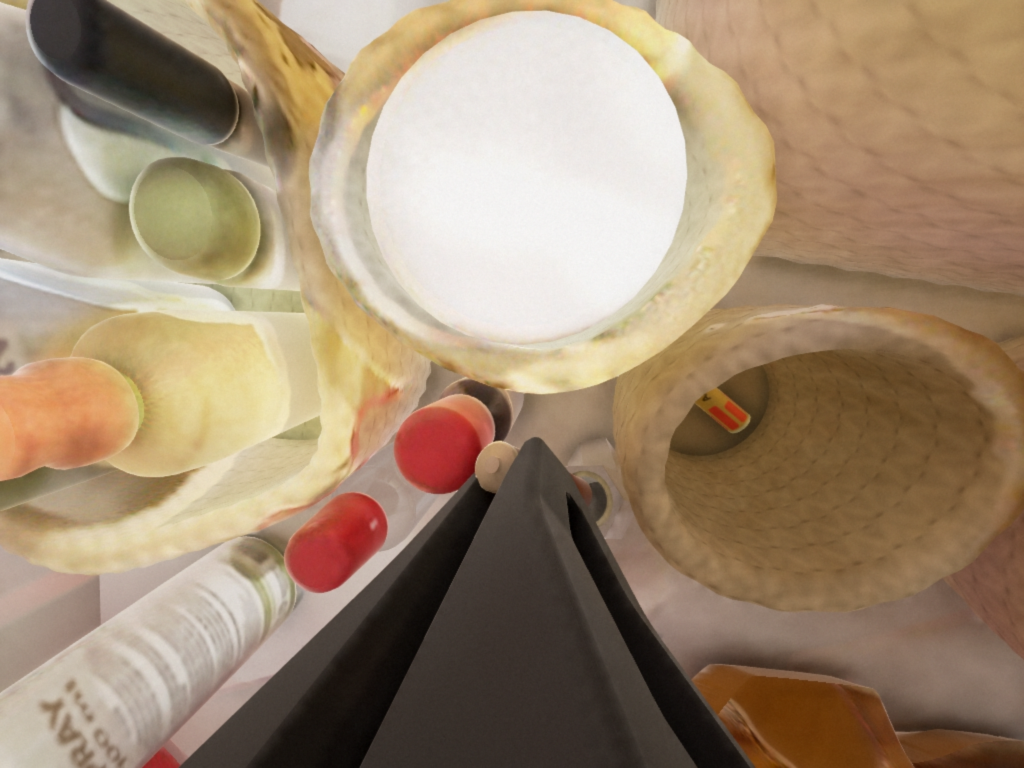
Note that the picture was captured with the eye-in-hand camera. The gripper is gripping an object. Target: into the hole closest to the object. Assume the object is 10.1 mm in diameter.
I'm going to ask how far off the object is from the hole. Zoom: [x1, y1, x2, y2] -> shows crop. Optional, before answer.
[530, 450, 640, 560]
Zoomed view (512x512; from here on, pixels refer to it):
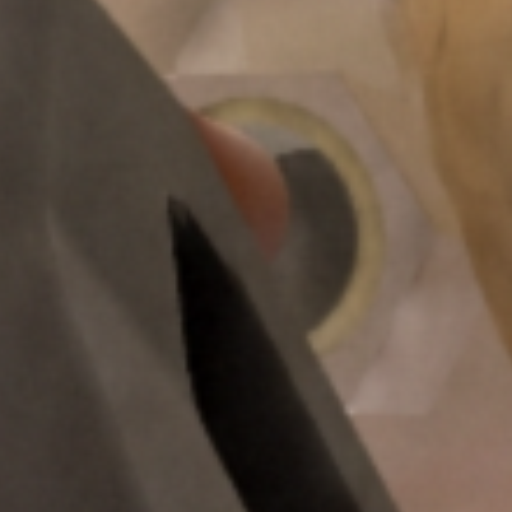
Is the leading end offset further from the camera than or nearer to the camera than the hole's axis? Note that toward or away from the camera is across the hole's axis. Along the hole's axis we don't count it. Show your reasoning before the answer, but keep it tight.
Leading end at (213, 211), hole at (251, 233)
Gap along the axis ≈ 11.7 mm
Pushed straight in, it lands at (277, 229)
Its miss has a component of 25.0 px nearer to the camera
Scale that way ≈ 14.39 px/mm
Offset = 25.0 / 14.39 = 1.7 mm
=> nearer
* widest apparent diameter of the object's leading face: 170 px
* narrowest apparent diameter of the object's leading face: 154 px
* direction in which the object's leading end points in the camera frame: [0.50, 0.37, 0.78]
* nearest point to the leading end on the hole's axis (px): (185, 216)
